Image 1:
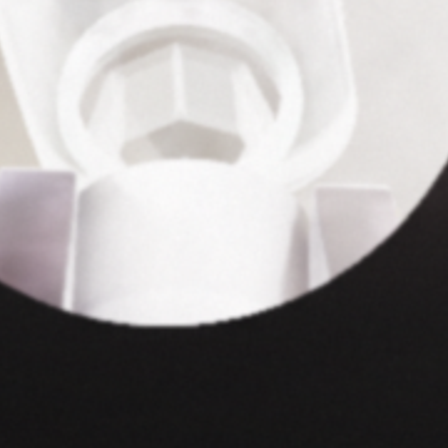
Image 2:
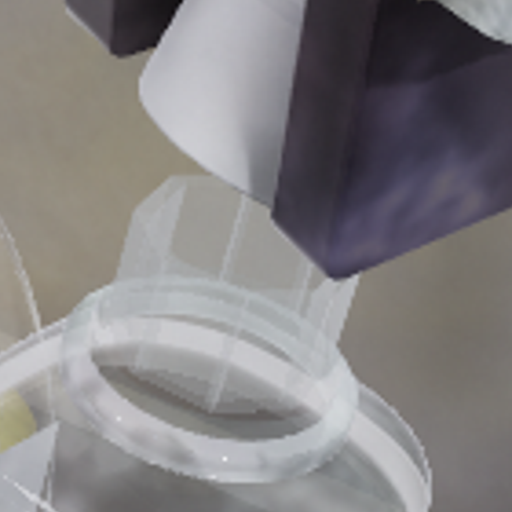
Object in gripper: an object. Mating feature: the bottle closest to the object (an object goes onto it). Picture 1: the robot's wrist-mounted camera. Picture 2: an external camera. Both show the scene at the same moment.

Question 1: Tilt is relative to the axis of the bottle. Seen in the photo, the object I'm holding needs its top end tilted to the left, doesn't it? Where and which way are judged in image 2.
Yes

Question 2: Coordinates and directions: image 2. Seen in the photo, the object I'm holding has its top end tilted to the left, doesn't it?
No

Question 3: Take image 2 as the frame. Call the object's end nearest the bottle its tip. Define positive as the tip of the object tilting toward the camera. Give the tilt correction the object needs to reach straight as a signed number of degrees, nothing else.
-11
